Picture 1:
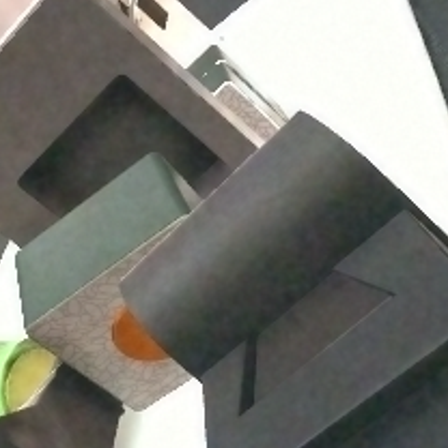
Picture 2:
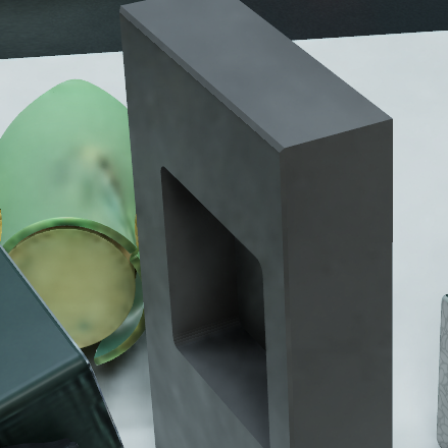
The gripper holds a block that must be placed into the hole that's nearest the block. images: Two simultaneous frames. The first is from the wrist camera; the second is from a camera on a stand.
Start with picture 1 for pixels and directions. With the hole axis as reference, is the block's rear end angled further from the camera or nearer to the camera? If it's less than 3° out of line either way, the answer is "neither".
Further
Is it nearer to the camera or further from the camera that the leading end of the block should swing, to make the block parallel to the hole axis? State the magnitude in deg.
11° further
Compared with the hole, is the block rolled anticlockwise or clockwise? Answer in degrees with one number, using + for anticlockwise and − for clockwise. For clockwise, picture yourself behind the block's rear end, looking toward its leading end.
-9
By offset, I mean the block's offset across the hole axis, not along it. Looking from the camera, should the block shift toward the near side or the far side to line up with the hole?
Near side
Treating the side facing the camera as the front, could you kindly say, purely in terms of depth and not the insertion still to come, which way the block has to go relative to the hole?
Toward the front
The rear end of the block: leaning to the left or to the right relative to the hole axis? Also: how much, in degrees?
11° right
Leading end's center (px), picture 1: (131, 248)
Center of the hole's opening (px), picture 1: (124, 178)
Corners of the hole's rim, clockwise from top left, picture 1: (121, 70), (237, 173), (128, 272), (14, 183)
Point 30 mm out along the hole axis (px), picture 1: (131, 242)
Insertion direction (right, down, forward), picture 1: [0.02, -0.39, 0.92]
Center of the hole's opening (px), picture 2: (214, 307)
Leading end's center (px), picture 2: (71, 359)
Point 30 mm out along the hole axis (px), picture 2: (44, 361)
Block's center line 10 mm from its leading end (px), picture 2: (16, 390)
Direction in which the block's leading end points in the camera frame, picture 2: [0.79, -0.48, 0.38]
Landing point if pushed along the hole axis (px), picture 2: (207, 315)
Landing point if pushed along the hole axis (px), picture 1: (126, 196)
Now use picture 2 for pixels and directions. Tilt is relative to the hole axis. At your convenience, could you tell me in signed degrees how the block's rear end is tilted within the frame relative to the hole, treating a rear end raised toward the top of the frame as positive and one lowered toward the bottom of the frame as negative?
-13°
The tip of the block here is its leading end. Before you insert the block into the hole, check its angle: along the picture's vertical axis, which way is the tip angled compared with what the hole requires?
Up
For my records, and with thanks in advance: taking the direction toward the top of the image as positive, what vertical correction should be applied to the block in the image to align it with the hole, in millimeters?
+1.0 mm
